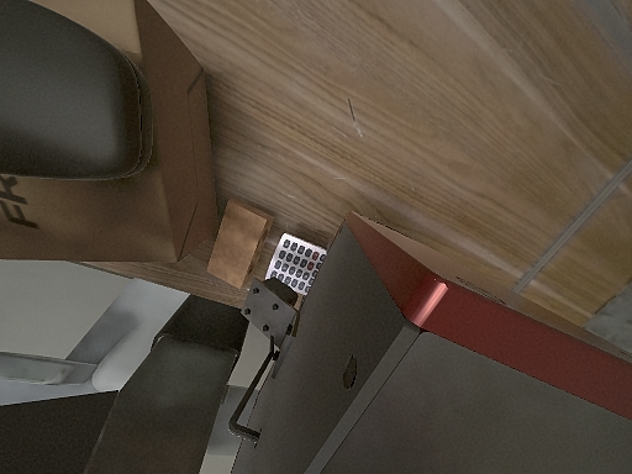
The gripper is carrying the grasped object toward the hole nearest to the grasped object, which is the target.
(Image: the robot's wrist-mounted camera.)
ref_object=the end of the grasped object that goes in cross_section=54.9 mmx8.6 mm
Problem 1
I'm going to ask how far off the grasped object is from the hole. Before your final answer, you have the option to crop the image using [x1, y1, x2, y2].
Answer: [190, 170, 320, 300]
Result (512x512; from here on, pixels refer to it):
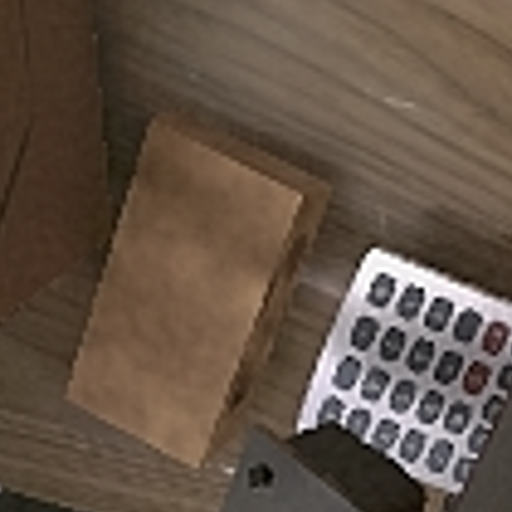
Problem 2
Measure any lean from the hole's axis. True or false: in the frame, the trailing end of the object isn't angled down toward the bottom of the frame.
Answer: True
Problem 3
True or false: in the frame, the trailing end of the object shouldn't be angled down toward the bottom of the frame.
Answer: False
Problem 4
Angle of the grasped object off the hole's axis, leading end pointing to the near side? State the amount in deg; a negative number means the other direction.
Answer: 10
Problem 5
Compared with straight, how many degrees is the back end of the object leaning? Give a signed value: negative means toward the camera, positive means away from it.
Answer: +10°
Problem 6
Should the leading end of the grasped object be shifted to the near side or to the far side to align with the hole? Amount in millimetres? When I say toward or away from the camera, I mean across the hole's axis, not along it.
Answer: Can't tell exactly from this view: probably between 14.0 mm to the far side and 32.0 mm to the far side. A closer look or another angle would help.
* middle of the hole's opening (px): (267, 324)
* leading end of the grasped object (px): (328, 336)
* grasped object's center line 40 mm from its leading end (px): (472, 394)
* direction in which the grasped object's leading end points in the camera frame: [-0.91, -0.39, -0.11]
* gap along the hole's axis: 20.4 mm
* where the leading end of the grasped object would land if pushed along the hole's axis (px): (259, 300)
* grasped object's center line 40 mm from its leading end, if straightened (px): (467, 408)
